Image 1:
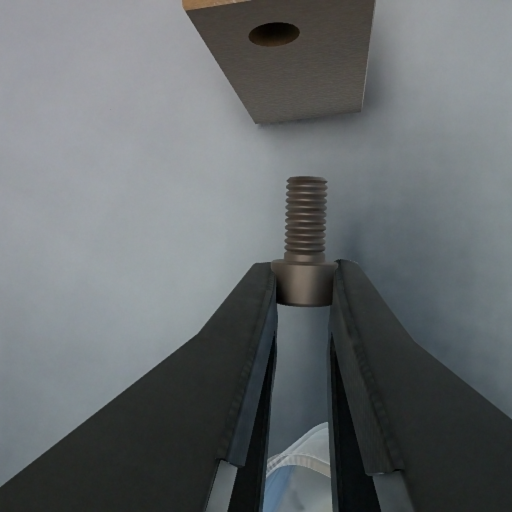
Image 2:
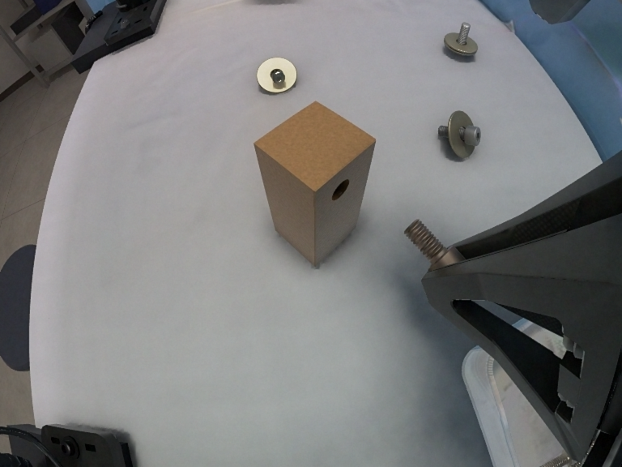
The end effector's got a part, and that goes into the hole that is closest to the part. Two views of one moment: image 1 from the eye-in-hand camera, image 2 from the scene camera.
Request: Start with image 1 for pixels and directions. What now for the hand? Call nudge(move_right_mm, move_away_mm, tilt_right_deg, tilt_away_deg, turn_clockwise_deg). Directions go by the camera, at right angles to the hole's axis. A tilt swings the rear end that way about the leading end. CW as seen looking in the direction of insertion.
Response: nudge(-4.6, 3.9, 5, -5, 0)
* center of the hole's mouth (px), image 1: (274,35)
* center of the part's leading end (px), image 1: (307,177)
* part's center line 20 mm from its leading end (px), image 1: (303,281)
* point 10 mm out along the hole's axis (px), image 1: (277,84)
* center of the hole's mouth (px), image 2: (340,190)
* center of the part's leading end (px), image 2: (410,225)
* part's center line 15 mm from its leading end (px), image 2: (438,255)
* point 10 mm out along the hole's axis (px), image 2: (360,205)
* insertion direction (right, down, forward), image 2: [-0.71, -0.63, 0.32]
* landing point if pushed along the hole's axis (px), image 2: (349,177)
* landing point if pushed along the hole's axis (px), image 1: (296,23)
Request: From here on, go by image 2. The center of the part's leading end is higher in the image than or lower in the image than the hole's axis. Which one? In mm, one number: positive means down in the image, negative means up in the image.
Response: -6.0
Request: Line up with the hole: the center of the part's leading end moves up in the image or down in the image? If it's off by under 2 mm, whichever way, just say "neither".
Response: down
